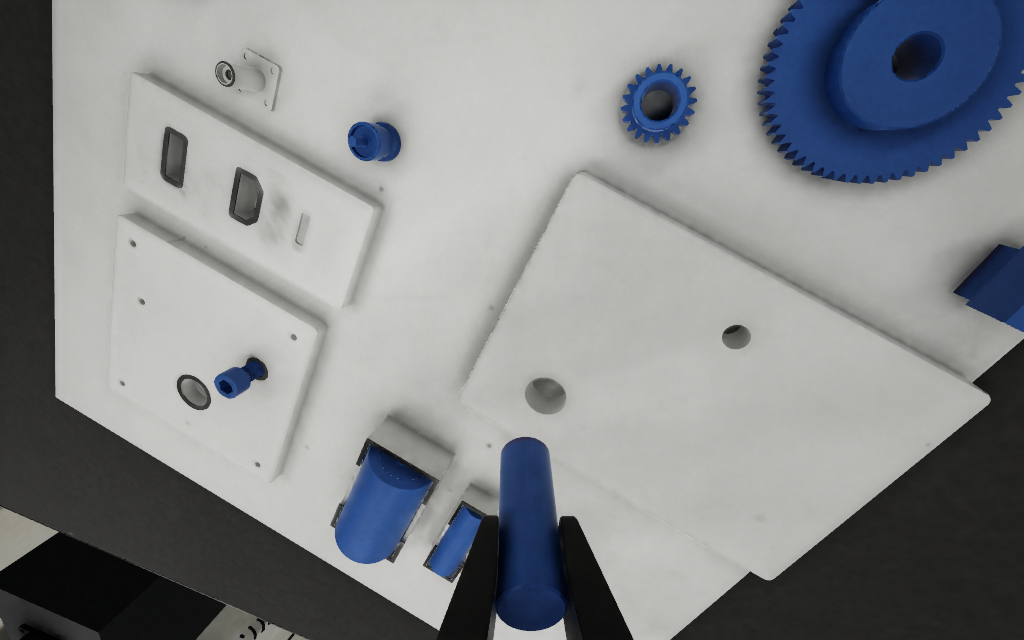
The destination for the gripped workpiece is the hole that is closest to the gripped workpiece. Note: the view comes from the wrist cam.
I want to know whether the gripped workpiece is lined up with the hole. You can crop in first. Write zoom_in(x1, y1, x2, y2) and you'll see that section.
zoom_in(390, 290, 680, 580)
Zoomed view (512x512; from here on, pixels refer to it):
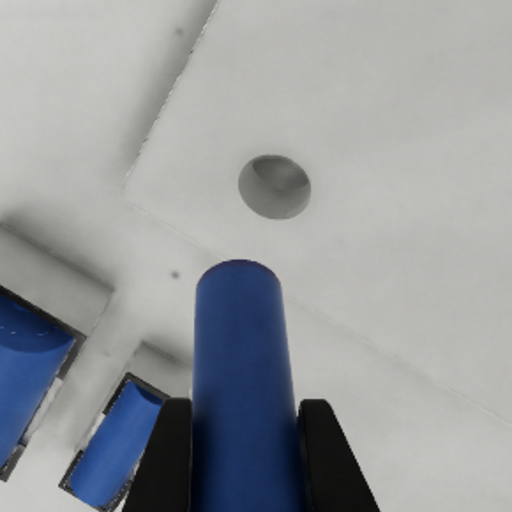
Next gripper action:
Swing the gripped workpiece's rear end 14.6° left, pivoting on its leading end. Then slide it straight in.
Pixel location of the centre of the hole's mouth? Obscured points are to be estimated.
[274, 187]
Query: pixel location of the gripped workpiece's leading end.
[238, 292]
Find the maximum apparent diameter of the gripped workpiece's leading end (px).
87 px
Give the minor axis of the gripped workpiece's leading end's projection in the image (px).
68 px
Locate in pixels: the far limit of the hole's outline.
[263, 217]
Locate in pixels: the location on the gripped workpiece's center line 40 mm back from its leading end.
[247, 489]
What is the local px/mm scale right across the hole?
4.4
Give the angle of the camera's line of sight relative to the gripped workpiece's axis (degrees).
40.6°
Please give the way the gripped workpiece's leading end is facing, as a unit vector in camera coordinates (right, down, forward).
[0.00, -0.40, 0.92]
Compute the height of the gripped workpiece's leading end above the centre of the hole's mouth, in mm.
38 mm
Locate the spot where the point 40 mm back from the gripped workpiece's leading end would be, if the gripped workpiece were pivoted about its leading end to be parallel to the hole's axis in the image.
[175, 472]
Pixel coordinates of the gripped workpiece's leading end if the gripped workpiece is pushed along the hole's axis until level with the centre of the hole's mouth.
[275, 188]
